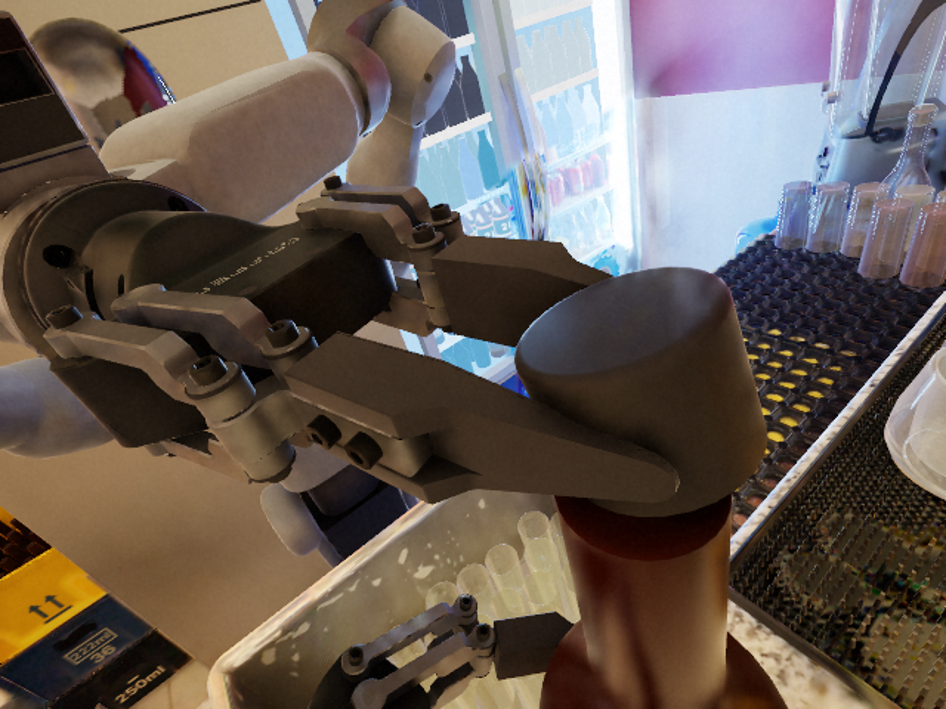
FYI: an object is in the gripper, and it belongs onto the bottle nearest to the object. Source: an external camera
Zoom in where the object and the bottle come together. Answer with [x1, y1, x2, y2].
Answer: [500, 230, 940, 670]
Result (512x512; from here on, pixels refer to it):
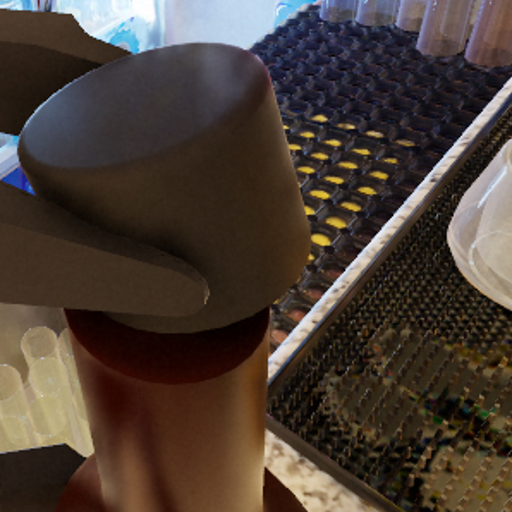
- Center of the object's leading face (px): [183, 244]
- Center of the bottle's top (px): [159, 289]
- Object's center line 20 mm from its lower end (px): [138, 126]
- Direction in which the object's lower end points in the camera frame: [0.44, 0.81, 0.38]
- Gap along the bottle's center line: 5.5 mm
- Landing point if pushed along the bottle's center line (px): [185, 270]
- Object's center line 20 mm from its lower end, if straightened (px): [177, 128]
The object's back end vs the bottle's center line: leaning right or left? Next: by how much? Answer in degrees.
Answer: Left, 13 deg
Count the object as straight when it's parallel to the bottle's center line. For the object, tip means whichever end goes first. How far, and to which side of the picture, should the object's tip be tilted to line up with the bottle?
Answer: 13° to the left
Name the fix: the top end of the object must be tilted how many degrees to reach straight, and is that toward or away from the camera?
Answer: 5 degrees toward the camera
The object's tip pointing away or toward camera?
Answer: toward
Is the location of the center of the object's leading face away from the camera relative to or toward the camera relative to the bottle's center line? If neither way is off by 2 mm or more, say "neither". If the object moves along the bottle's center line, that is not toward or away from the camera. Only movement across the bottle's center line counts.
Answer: Away
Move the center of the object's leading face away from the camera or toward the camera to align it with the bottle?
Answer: Toward
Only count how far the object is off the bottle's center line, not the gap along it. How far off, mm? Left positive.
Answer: -3.7 mm
